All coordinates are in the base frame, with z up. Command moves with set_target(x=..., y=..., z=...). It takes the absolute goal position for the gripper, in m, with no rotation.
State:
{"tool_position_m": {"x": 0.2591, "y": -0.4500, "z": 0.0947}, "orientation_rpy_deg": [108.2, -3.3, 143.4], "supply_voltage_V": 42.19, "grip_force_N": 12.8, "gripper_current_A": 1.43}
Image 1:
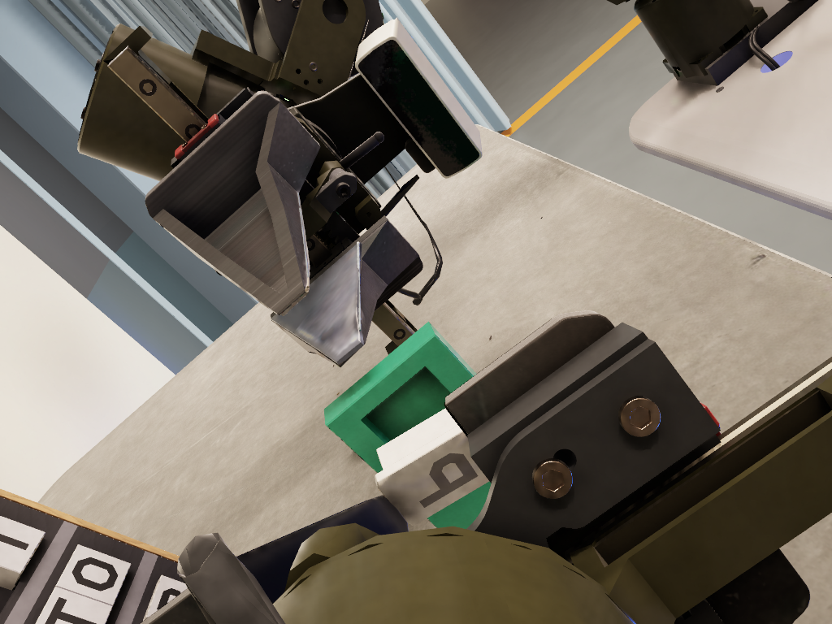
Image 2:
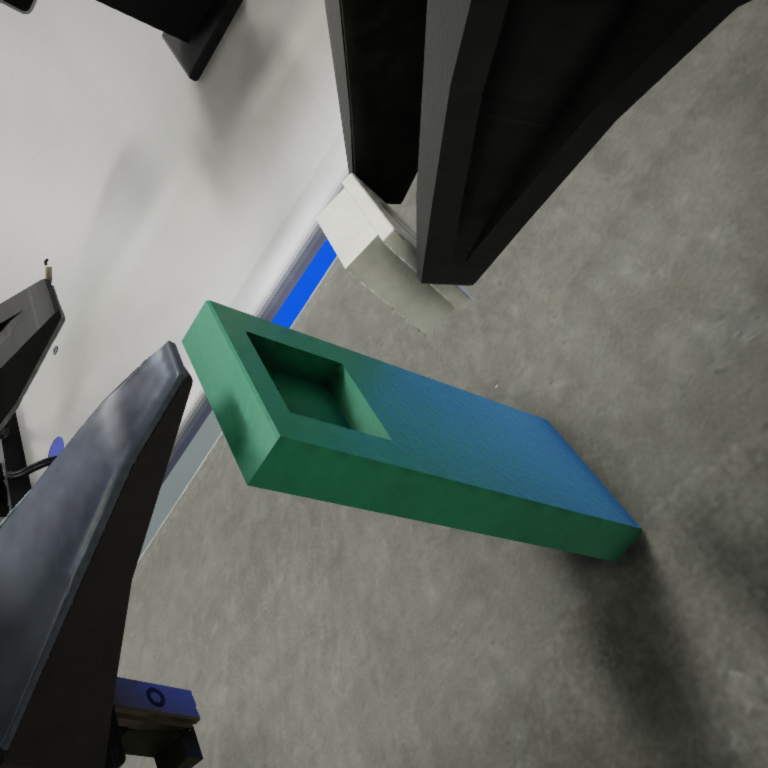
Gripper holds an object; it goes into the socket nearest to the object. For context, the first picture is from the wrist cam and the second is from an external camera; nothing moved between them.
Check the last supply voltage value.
42.19 V
